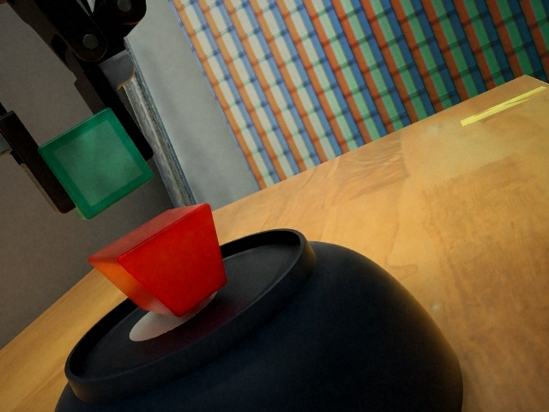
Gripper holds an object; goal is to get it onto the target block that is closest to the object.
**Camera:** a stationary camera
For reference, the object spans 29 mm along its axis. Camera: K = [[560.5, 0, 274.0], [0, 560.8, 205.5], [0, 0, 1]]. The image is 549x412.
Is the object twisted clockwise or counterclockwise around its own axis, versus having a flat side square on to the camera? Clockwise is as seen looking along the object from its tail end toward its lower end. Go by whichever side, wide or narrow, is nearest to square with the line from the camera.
Counterclockwise
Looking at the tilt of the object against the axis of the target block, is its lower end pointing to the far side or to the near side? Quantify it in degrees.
1° to the far side
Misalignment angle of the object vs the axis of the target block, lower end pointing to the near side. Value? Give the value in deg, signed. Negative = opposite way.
-1
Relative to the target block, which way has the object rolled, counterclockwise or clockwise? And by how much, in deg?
9° clockwise
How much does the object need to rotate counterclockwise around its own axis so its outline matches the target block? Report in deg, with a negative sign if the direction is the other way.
9
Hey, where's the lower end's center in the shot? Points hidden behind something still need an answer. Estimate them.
(116, 198)
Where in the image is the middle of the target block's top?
(145, 230)
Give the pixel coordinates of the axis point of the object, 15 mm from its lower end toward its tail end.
(92, 164)
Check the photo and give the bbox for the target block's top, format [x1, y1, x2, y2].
[85, 201, 209, 258]
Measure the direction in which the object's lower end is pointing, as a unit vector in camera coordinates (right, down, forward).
[0.50, 0.83, 0.25]
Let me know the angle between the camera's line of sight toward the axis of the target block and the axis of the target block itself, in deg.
82
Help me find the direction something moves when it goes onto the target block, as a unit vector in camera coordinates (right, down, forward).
[0.44, 0.87, 0.21]
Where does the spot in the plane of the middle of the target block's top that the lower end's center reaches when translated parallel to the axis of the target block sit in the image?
(136, 235)
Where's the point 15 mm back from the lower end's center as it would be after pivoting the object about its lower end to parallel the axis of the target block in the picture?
(95, 163)
